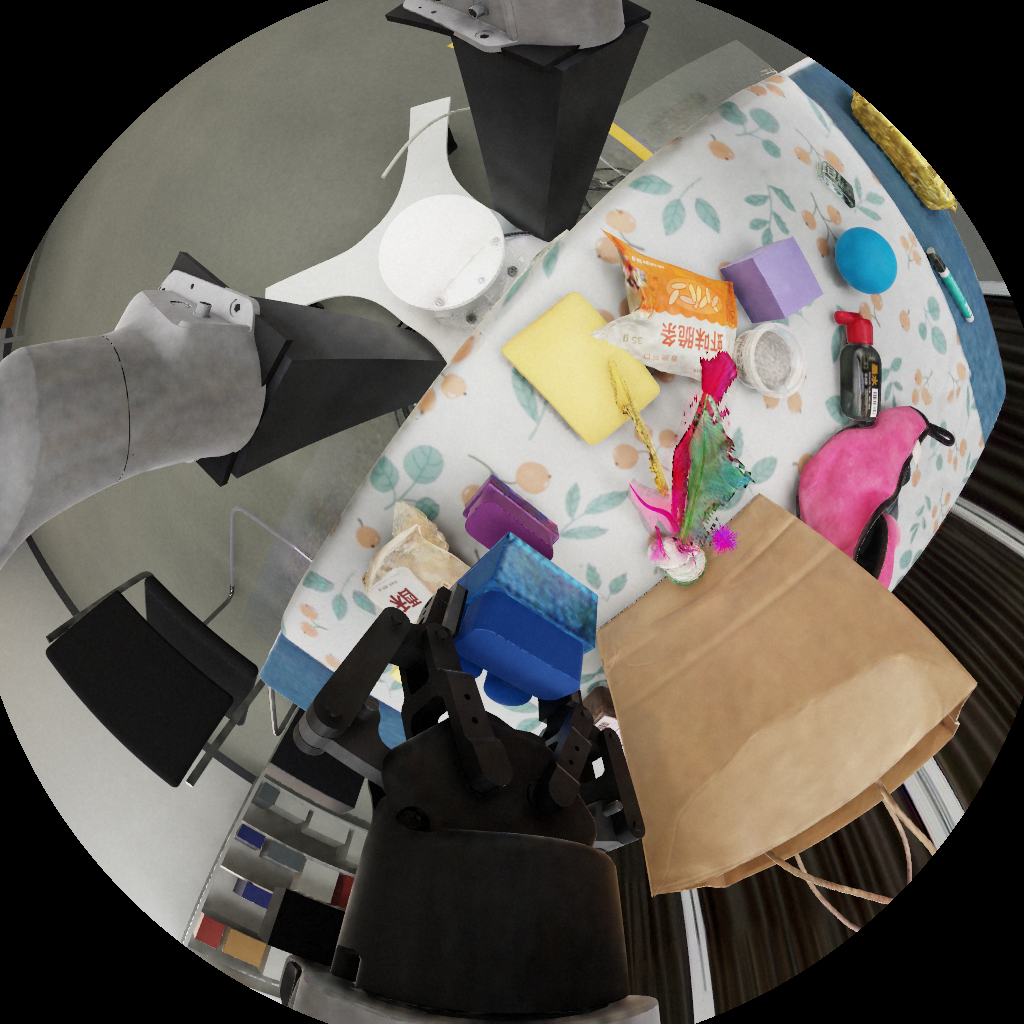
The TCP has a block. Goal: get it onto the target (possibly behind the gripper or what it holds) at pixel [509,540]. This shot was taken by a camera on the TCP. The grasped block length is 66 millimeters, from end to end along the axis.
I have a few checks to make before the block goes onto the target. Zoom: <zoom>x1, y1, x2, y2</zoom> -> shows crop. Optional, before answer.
<zoom>380, 460, 720, 800</zoom>
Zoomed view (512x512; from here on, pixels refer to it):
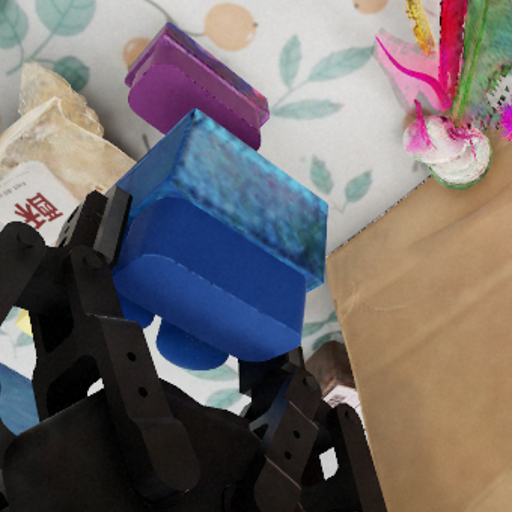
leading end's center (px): (211, 201)
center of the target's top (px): (195, 121)
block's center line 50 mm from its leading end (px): (182, 311)
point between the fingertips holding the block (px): (189, 262)
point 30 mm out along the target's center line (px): (191, 157)
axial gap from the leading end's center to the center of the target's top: 34.1 mm
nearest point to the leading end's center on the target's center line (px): (190, 163)

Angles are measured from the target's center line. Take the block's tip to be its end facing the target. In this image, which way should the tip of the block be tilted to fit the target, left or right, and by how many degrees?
Left, 8 degrees

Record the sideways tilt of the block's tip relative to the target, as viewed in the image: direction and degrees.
Right, 8°

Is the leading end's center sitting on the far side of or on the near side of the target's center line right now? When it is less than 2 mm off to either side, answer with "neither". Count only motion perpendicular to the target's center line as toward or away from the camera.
far side

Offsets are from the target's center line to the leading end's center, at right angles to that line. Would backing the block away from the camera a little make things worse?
Yes

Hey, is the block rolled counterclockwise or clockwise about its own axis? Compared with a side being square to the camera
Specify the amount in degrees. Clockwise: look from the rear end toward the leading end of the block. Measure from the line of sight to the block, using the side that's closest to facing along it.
clockwise, 28 deg

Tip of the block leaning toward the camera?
Yes

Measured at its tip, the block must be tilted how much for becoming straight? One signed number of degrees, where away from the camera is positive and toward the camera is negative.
+12°
